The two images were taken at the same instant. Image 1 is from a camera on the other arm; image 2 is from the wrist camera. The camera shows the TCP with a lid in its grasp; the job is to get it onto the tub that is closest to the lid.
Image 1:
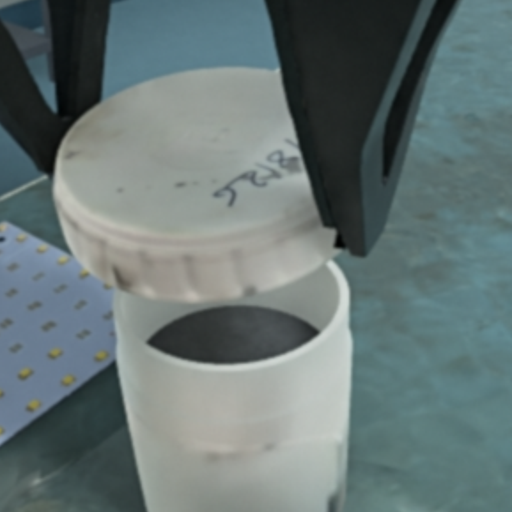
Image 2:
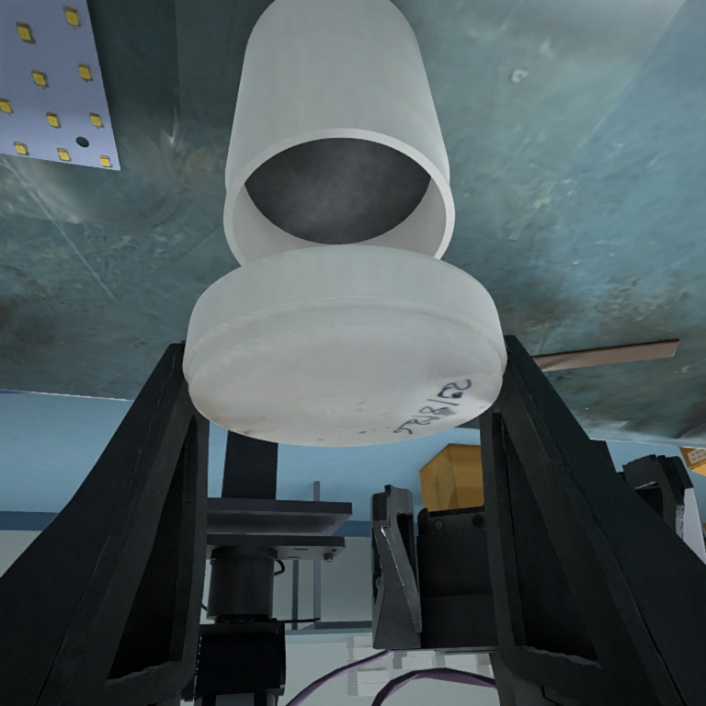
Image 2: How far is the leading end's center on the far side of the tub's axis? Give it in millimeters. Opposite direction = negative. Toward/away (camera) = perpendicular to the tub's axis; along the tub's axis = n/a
4.6
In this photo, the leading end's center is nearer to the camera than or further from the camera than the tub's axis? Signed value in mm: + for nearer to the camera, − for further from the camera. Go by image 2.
-4.6
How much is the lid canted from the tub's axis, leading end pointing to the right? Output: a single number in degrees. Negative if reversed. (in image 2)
1
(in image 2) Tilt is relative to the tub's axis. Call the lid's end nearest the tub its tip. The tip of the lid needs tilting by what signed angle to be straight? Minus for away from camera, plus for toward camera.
-7°
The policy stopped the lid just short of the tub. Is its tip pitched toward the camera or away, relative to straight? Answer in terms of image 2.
Its tip is pitched toward the camera.
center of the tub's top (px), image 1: (230, 293)
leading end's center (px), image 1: (214, 201)
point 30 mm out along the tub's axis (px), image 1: (223, 175)
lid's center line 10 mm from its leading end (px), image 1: (209, 160)
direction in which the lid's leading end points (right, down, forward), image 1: [0.01, 0.83, 0.56]
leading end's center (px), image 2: (344, 337)
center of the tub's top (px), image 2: (340, 234)
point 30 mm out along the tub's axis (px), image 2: (344, 339)
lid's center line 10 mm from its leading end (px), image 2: (346, 380)
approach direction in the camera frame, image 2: [-0.04, -0.84, 0.55]
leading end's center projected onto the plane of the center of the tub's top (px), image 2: (341, 248)
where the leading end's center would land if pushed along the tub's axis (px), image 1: (221, 304)
